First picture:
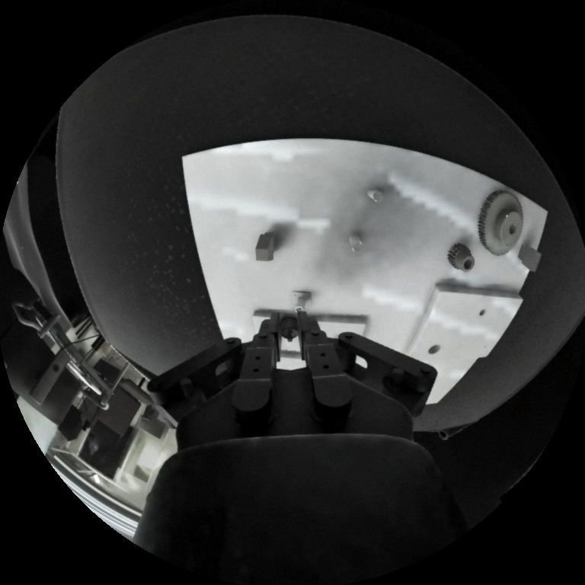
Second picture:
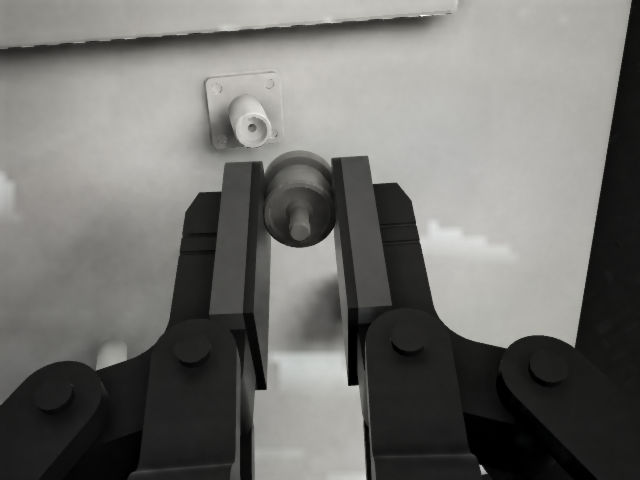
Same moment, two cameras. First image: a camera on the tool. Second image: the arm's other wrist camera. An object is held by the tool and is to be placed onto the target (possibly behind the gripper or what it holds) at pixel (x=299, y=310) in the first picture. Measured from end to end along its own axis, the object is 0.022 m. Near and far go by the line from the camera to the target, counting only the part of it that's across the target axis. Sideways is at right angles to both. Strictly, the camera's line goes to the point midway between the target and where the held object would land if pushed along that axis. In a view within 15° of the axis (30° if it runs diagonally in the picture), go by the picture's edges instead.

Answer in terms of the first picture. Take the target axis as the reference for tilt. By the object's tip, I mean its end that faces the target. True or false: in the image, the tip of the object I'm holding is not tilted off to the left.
False
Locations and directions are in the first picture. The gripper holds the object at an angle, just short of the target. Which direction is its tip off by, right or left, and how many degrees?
Left, 10 degrees
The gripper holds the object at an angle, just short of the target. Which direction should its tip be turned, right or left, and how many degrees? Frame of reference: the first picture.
Right, 10 degrees
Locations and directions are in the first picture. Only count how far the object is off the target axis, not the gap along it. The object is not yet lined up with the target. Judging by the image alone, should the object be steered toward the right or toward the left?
Toward the right
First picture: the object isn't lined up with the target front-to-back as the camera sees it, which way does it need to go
back, away from the camera
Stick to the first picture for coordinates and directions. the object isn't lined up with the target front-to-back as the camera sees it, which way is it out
forward, toward the camera
